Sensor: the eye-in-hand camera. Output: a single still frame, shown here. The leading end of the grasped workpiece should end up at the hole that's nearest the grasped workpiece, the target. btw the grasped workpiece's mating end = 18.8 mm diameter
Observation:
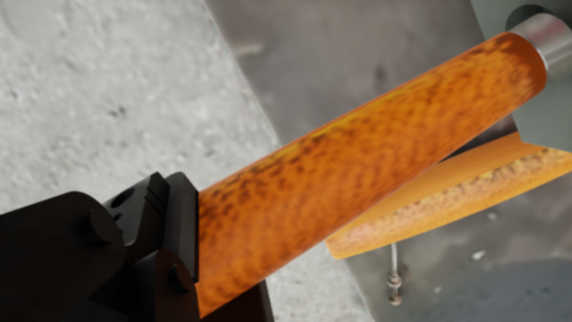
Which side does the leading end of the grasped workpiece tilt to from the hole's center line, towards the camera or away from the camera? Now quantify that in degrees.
6 degrees towards

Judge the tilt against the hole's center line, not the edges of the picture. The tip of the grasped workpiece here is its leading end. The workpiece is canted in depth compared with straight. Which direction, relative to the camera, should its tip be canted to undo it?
Away from the camera

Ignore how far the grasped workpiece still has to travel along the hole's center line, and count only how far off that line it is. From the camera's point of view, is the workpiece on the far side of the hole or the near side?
The near side

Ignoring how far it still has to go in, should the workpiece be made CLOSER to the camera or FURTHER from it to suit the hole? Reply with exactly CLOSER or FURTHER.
FURTHER

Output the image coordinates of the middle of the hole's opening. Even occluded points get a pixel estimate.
(537,43)

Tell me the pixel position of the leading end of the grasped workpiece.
(557,41)

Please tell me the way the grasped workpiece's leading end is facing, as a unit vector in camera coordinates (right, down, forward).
[0.86, -0.51, -0.04]

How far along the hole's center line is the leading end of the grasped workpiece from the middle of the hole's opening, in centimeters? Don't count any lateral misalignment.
0.5 cm

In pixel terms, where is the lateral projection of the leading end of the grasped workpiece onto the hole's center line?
(521,52)

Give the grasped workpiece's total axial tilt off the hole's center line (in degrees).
6
